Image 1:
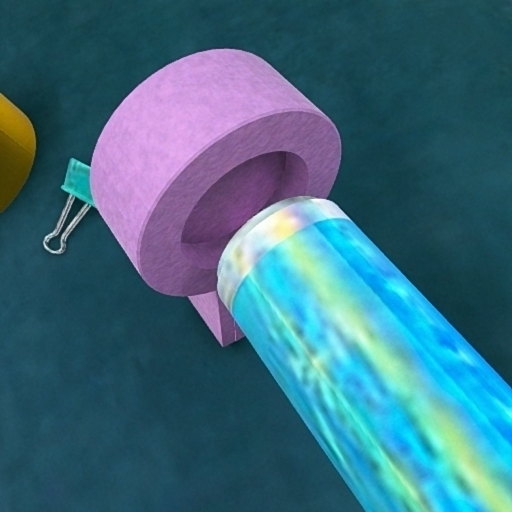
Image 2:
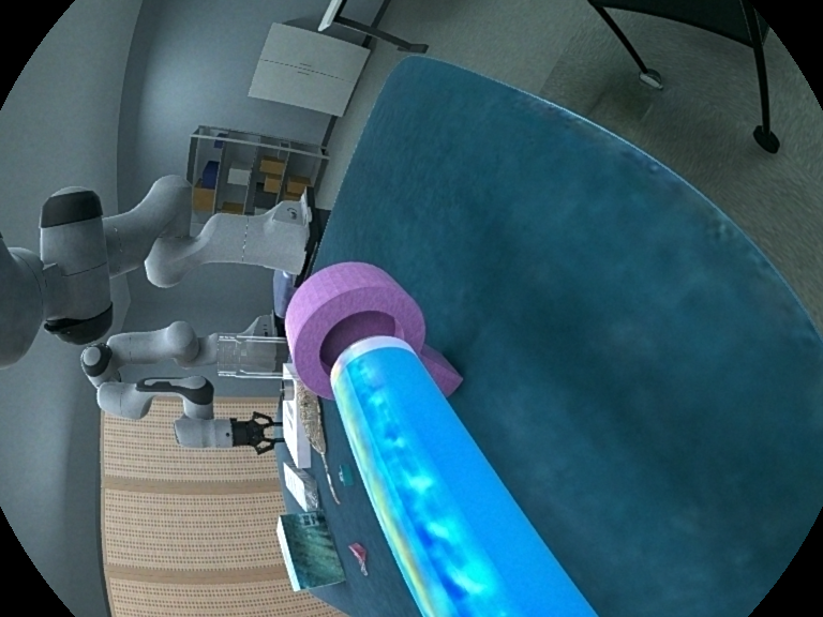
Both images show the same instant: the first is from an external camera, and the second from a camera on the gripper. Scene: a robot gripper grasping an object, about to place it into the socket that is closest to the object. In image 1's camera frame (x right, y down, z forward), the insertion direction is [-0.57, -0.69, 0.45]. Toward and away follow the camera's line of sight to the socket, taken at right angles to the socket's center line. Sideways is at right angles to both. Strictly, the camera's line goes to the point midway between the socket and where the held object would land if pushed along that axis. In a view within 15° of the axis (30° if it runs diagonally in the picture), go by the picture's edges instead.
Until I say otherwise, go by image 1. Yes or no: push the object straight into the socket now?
No. Swing the object's back end 3.3 degrees further from the camera, pivoting on its leading end. Then slide it straight in.
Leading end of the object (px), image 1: (272, 245)
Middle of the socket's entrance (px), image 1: (247, 214)
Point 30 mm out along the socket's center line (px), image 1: (303, 278)
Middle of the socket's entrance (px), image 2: (363, 350)
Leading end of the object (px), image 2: (371, 366)
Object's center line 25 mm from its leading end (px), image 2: (387, 400)
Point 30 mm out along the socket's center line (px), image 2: (383, 384)
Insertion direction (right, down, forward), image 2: [-0.44, -0.47, 0.76]
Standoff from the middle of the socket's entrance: 14.9 mm
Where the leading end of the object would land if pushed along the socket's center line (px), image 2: (362, 350)
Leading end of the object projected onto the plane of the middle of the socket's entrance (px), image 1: (246, 214)
